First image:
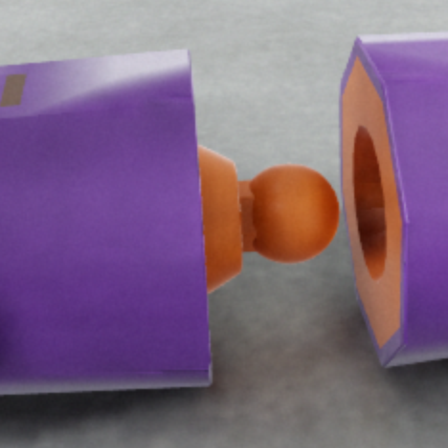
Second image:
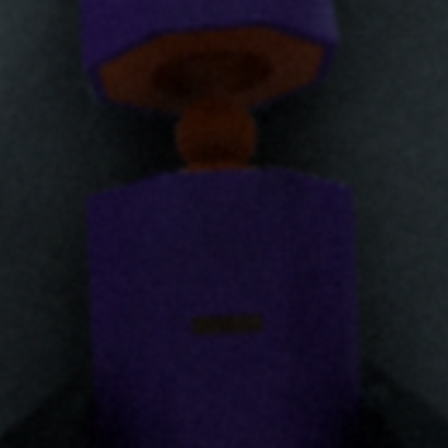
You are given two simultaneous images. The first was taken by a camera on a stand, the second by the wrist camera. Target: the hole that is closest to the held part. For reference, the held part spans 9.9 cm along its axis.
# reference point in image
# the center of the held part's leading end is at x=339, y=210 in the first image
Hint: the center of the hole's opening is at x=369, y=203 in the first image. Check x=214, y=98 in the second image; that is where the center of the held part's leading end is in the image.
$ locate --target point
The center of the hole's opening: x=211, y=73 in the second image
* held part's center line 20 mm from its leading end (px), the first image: x=154, y=222
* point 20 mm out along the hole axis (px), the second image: x=226, y=214
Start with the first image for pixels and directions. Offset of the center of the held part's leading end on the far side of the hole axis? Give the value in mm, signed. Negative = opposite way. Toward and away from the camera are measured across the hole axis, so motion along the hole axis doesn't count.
0.2
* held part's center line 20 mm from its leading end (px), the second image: x=220, y=240
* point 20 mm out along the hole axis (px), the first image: x=186, y=223
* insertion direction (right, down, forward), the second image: [-0.10, -0.97, 0.23]
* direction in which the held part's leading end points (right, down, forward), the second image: [-0.04, -0.97, 0.25]
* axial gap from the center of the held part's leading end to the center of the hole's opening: 3.4 mm
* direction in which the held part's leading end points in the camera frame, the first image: [0.99, -0.06, 0.10]
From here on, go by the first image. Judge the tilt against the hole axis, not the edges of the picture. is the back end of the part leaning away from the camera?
yes
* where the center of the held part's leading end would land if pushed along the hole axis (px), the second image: x=211, y=74
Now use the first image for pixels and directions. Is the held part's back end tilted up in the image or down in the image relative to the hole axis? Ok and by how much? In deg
2.5° up
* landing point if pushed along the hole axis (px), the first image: x=369, y=206
